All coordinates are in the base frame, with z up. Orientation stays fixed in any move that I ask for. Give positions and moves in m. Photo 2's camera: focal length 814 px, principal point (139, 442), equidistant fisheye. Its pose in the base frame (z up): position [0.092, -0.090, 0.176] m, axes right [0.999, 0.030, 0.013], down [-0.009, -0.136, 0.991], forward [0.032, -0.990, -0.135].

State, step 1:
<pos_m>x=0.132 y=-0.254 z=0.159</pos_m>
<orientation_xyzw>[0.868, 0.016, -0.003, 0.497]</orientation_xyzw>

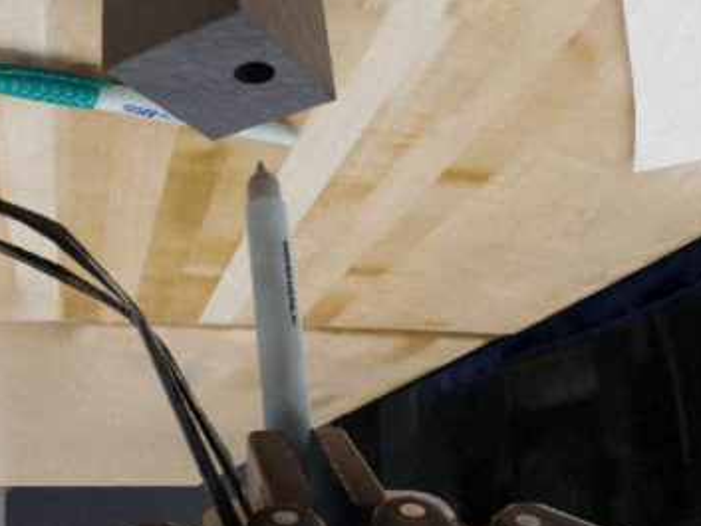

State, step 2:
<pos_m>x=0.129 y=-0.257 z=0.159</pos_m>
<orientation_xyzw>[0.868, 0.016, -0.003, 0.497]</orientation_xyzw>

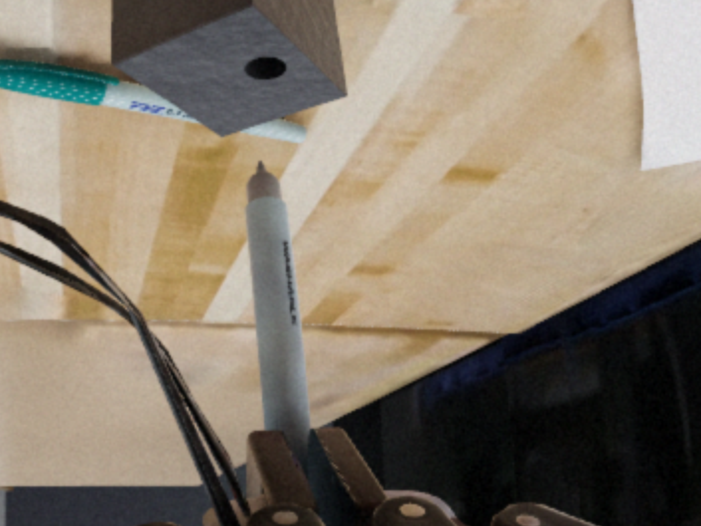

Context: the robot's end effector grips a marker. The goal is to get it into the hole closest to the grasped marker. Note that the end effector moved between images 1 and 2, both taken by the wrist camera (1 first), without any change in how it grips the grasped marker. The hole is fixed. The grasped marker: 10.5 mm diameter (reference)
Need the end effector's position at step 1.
x=0.132 y=-0.254 z=0.159
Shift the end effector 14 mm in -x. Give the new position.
x=0.115 y=-0.257 z=0.159
